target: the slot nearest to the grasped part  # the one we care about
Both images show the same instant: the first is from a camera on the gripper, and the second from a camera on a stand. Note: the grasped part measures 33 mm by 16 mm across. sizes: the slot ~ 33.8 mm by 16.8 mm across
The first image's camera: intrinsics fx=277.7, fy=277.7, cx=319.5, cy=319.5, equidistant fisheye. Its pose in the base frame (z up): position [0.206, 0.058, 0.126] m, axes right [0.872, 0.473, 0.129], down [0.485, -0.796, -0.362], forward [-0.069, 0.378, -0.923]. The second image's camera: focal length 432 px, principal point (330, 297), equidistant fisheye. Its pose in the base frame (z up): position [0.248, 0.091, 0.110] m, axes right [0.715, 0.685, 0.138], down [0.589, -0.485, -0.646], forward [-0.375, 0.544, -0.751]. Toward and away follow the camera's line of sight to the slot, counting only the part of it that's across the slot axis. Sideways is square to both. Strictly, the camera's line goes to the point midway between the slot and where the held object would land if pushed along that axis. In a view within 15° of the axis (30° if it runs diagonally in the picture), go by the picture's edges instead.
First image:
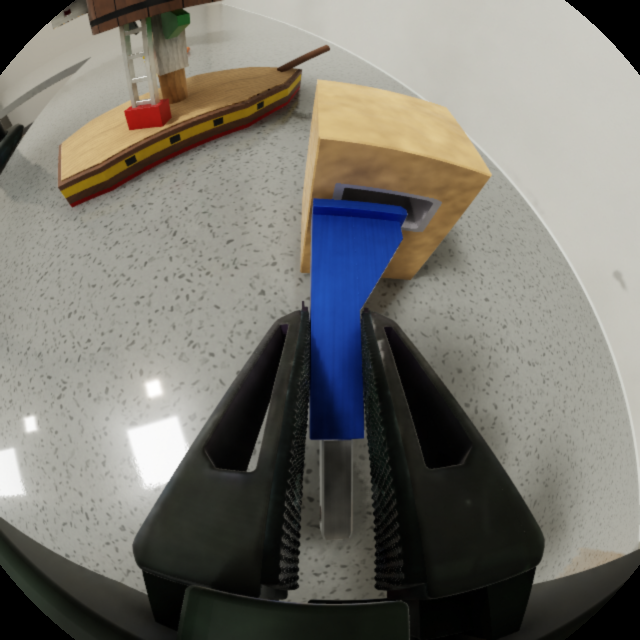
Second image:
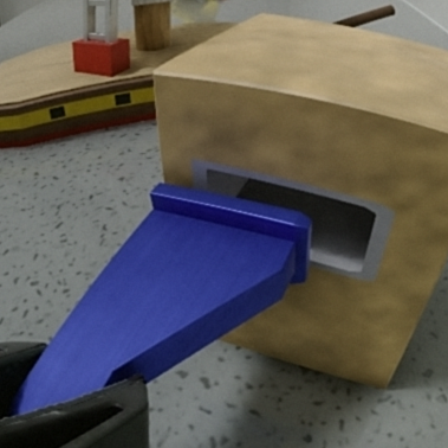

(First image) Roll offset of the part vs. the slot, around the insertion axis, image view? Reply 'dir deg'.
ccw 3
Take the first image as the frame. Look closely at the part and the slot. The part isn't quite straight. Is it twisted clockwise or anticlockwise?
anticlockwise
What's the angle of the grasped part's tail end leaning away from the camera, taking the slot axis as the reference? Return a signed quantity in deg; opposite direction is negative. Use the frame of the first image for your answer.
1
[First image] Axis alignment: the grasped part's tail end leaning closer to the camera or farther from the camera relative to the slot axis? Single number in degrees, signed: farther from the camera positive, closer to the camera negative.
1
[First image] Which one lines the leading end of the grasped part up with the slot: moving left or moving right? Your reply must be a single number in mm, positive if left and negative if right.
-10.4
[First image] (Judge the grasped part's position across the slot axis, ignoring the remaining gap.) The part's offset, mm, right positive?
-10.4 mm
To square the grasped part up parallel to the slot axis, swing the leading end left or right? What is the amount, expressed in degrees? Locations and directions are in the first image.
Left, 1 degree
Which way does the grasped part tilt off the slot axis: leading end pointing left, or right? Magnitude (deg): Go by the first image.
Right, 1 degree
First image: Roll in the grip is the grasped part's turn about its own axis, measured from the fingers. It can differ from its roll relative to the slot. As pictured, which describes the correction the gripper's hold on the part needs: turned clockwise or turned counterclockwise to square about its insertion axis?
It needs to be turned counterclockwise.
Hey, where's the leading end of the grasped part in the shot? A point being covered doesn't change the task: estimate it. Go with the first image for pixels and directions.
(357, 216)
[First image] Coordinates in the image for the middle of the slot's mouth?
(384, 209)
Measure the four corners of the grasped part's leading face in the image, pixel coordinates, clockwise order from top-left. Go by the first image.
(313, 197), (406, 206), (393, 233), (310, 227)
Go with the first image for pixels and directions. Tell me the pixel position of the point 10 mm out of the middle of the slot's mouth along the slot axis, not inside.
(389, 230)
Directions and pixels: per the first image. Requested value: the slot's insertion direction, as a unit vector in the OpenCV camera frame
[-0.02, -0.93, 0.36]
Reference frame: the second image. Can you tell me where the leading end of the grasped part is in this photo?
(233, 227)
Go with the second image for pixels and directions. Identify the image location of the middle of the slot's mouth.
(285, 221)
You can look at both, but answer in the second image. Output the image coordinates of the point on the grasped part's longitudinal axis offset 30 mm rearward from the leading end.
(160, 344)
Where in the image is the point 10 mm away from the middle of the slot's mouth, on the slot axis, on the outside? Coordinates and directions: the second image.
(267, 254)
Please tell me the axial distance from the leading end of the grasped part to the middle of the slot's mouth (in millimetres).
2.3 mm
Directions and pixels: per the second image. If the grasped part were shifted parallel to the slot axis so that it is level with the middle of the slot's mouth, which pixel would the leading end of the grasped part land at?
(238, 220)
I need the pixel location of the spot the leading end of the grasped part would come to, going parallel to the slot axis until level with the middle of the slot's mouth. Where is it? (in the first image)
(356, 211)
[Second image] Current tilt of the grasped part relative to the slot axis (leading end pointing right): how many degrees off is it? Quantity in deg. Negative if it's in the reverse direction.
0
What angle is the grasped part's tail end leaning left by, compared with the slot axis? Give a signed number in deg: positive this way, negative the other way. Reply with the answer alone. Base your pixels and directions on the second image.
0
